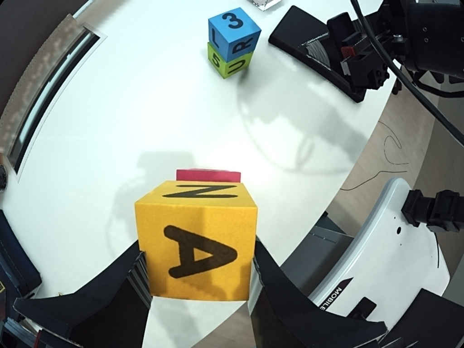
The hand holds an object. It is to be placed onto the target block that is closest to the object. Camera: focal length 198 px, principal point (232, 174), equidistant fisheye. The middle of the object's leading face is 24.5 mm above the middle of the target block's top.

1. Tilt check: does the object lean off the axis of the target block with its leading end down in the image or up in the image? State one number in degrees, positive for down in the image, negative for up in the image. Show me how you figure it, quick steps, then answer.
Leading end at (203, 218)
50 mm back along its center line: (195, 260)
If it were straight, that would be at (197, 248)
The difference has a component of 12.2 px down in the image
At about 2.14 px/mm, that's 12.2 / 2.14 = 5.7 mm
Its back end leans asin(5.7 / 50) = 7° that way, so its leading end points up in the image
Answer: -7

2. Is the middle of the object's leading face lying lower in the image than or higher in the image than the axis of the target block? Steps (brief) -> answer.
Leading end at (203, 218), target block at (207, 203)
Gap along the axis ≈ 24.5 mm
Pushed straight on, it lands at (205, 210)
Its miss has a component of 7.0 px down in the image
Scale that way ≈ 1.27 px/mm
Offset = 7.0 / 1.27 = 5.5 mm
Answer: lower

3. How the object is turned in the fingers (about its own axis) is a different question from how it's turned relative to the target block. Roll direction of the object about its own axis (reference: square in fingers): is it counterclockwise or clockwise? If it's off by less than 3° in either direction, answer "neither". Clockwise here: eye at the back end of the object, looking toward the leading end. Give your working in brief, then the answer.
Across its leading end, its midline runs from (167, 216) to (241, 218)
Square in the fingers, that would run from (167, 216) to (241, 219)
So it's rolled about 0°
Answer: neither
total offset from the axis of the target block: 5.7 mm
